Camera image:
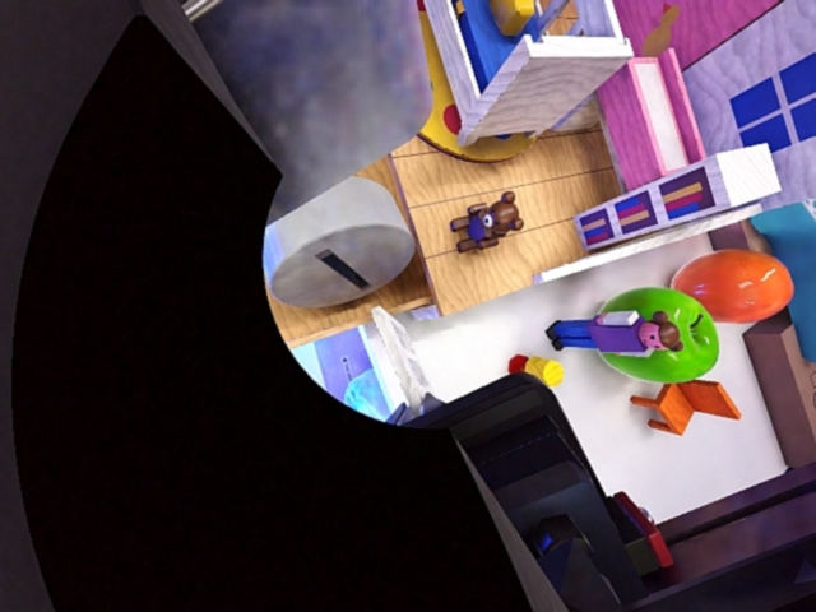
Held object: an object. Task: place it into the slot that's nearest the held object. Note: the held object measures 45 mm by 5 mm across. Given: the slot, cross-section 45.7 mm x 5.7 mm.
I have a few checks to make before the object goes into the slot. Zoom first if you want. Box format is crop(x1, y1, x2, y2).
crop(250, 190, 500, 440)
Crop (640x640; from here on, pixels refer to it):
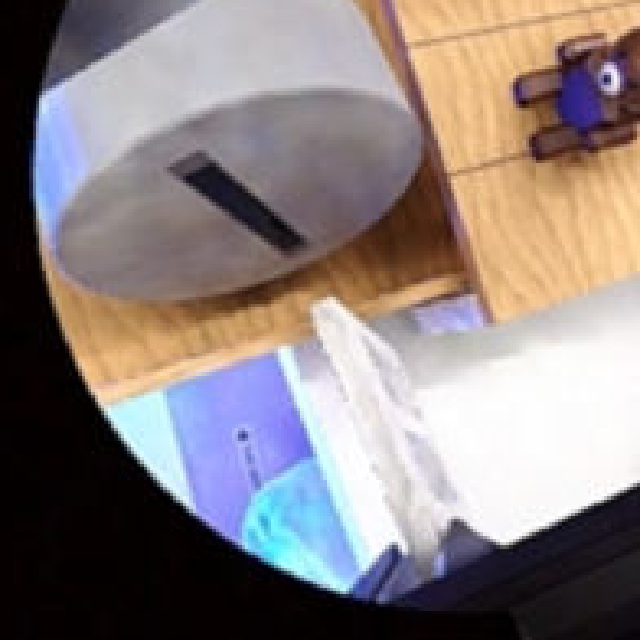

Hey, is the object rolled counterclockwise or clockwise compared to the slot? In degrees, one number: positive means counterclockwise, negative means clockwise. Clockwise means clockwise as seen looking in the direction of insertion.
0

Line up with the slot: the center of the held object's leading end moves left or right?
Left

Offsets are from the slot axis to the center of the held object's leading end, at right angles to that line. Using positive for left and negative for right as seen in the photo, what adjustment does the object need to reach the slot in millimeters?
+10.5 mm

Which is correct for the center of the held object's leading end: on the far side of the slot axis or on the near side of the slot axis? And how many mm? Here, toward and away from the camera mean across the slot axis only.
Far side, 17.6 mm

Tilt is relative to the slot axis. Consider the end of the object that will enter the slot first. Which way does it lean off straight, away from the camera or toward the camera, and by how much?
Away from the camera, 6°

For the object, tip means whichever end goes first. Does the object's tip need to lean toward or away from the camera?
It needs to lean toward the camera.
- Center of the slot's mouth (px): [252, 214]
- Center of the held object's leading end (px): [357, 332]
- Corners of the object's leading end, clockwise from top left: [306, 307], [330, 294], [395, 351], [377, 361]
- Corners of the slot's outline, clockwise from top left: [181, 177], [211, 162], [305, 241], [283, 252]
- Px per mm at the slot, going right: 5.2
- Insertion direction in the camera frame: [-0.39, -0.88, 0.28]
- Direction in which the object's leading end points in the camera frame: [-0.40, -0.83, 0.38]

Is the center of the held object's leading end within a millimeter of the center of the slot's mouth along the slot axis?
No
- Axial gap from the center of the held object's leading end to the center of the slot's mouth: 25.5 mm
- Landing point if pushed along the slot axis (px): [314, 229]
